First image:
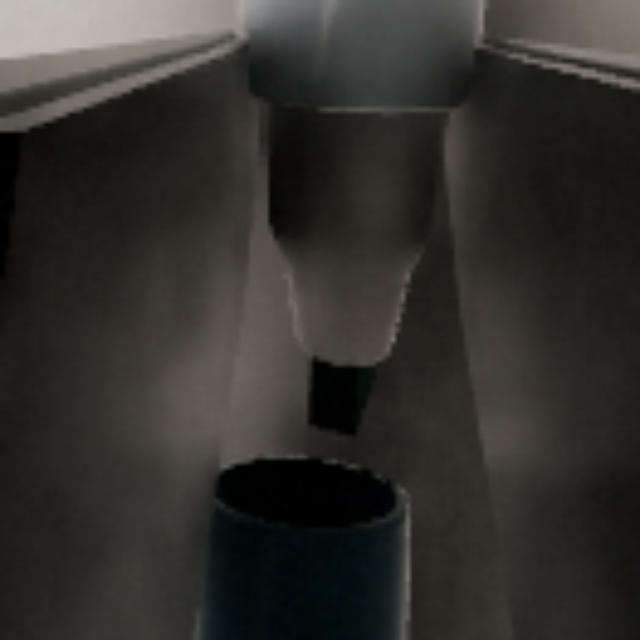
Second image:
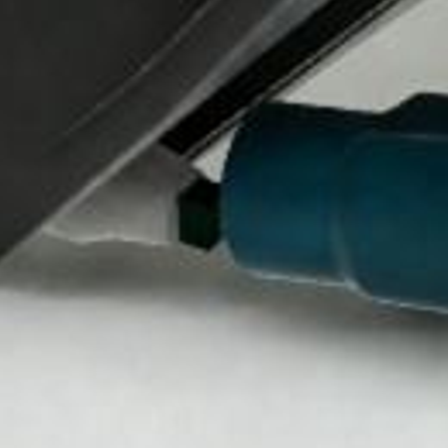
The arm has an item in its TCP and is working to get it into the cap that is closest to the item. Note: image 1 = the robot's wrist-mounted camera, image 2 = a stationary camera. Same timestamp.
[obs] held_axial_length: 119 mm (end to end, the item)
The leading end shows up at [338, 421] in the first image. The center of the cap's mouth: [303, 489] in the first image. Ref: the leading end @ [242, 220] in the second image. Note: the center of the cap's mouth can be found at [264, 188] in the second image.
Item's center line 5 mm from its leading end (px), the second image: [190, 202]
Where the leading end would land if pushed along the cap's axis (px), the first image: [336, 474]
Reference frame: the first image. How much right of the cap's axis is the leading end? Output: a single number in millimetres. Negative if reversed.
+2.2
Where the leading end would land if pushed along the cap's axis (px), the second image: [279, 225]
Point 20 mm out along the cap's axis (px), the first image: [315, 188]
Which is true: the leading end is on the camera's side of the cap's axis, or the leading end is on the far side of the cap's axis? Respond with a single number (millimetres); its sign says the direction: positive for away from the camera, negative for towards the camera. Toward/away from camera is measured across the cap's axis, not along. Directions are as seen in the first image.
+3.5
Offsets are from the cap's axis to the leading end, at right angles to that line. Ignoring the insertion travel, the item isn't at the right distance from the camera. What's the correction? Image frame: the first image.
Bring it closer to the camera.
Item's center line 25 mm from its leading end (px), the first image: [353, 71]
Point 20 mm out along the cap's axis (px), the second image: [56, 162]
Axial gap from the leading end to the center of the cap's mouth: 3.6 mm
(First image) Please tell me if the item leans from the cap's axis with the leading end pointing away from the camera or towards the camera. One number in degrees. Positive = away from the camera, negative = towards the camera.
+11.5
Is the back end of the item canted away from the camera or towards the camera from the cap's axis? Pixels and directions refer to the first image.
Towards
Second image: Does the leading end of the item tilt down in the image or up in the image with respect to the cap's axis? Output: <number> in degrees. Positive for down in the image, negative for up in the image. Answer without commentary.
+11.1
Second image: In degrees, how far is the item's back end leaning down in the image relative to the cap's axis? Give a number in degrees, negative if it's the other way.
-11.1
